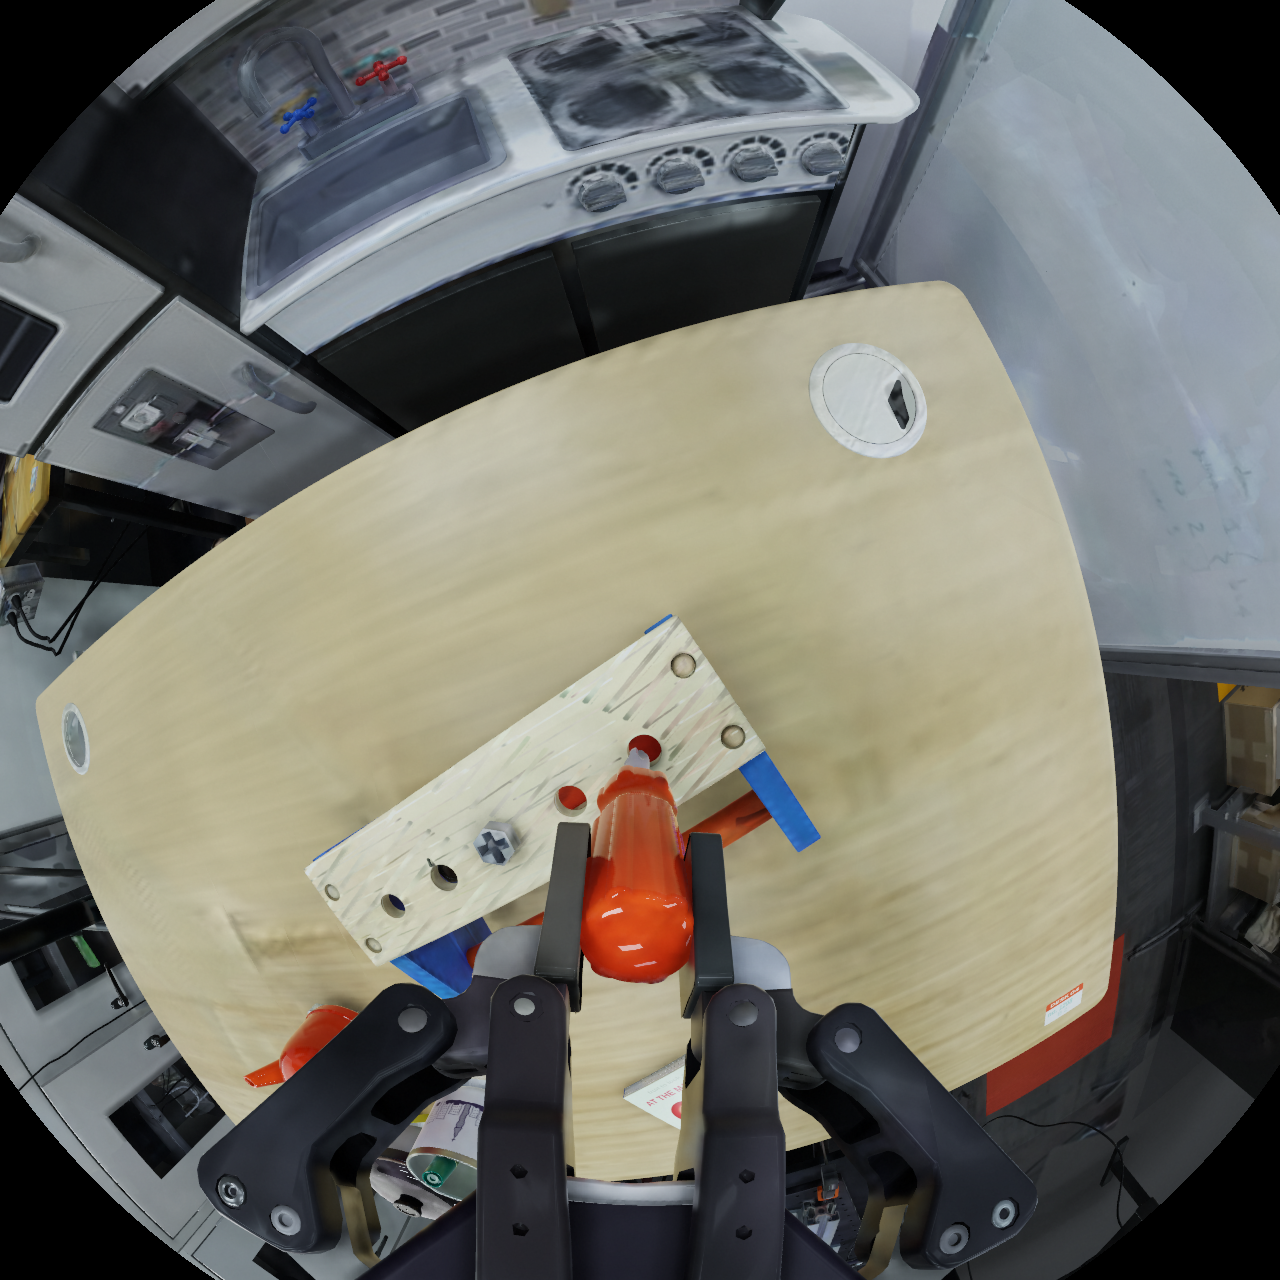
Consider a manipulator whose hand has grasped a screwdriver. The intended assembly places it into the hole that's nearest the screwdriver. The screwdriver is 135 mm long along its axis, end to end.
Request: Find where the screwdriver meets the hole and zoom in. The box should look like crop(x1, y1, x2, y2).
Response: crop(580, 710, 680, 810)
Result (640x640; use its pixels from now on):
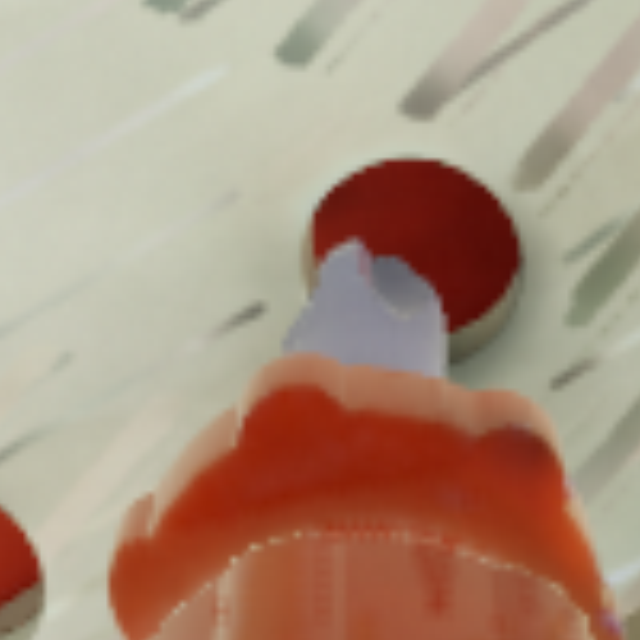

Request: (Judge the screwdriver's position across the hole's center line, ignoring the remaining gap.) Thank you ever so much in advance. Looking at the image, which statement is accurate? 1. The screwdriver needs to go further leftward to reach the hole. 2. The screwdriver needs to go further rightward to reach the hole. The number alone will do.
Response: 2

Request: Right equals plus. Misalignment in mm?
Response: -3 mm

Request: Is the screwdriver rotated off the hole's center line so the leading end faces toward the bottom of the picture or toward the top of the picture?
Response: Up

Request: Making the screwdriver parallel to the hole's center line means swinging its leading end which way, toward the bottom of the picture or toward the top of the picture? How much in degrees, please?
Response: Down, 3°

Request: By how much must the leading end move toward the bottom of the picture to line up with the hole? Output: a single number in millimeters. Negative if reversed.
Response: 0

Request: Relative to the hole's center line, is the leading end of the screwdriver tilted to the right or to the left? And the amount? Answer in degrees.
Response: Left, 4°
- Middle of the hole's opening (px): [410, 265]
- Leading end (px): [362, 275]
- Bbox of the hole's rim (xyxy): [301, 159, 520, 369]
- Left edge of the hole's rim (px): [300, 263]
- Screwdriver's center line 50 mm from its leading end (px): [368, 540]
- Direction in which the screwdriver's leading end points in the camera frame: [-0.01, -0.07, 1.00]
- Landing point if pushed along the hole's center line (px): [364, 269]
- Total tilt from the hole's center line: 5°
